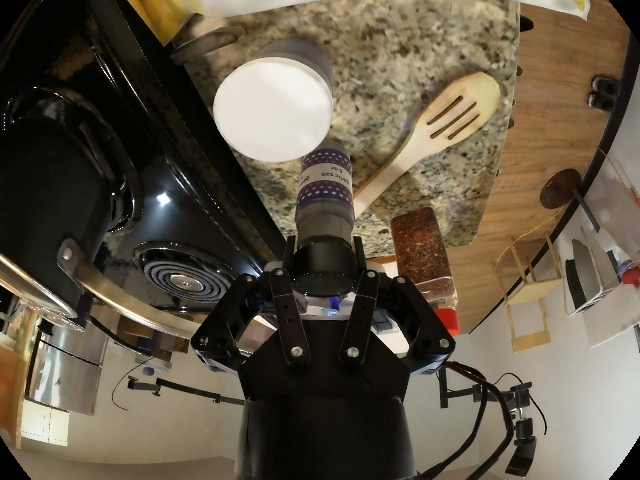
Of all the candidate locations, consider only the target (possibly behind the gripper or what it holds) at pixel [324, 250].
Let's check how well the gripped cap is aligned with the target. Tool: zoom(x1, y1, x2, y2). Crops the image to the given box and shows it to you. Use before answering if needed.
zoom(290, 220, 390, 320)
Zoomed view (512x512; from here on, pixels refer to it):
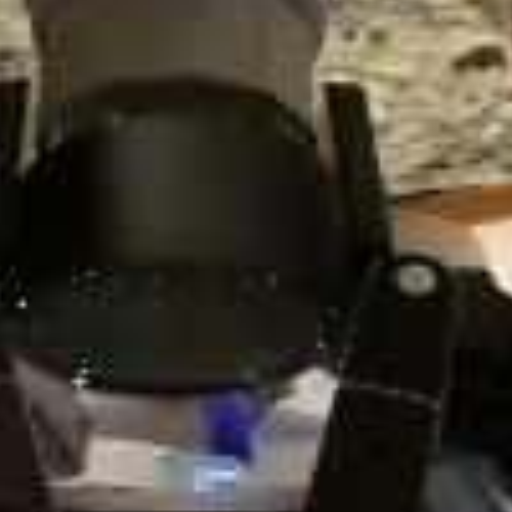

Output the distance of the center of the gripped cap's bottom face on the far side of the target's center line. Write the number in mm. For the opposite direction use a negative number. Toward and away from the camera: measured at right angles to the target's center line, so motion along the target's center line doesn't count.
2

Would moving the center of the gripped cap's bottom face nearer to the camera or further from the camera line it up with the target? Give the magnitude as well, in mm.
2 mm nearer
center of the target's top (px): [177, 158]
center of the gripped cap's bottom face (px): [180, 200]
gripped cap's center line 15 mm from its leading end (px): [178, 300]
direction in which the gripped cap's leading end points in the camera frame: [0.03, -0.83, 0.56]
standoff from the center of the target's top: 6 mm
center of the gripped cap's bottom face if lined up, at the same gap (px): [176, 194]
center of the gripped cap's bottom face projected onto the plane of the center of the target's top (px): [181, 164]
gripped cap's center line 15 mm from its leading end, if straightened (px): [177, 298]
